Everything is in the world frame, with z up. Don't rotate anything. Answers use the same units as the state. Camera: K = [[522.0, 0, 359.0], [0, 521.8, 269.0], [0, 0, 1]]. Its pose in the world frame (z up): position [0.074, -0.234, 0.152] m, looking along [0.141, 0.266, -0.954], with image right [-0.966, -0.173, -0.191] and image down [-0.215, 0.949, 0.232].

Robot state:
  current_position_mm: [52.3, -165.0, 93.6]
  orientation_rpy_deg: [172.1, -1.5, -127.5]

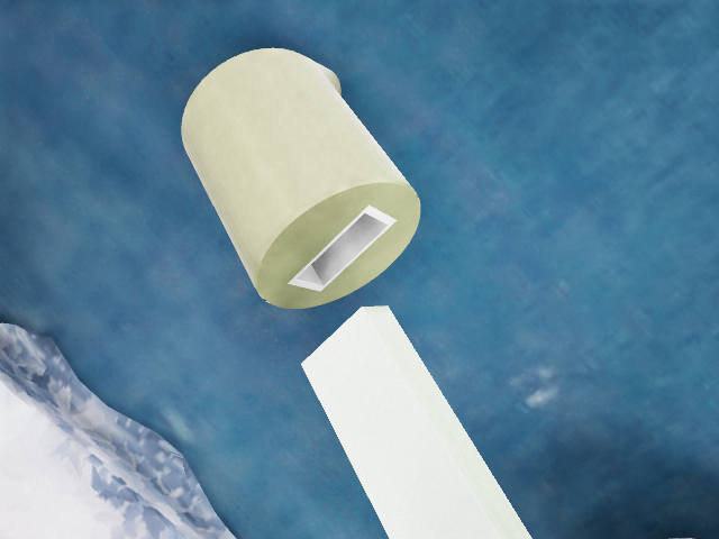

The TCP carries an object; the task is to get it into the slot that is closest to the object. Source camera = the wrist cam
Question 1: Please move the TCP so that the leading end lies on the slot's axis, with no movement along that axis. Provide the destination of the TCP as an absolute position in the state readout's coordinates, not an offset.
[46.0, -169.5, 89.6]
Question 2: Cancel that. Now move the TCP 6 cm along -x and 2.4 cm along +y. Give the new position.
[-7.7, -141.0, 93.6]
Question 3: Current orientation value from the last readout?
[172.1, -1.5, -127.5]
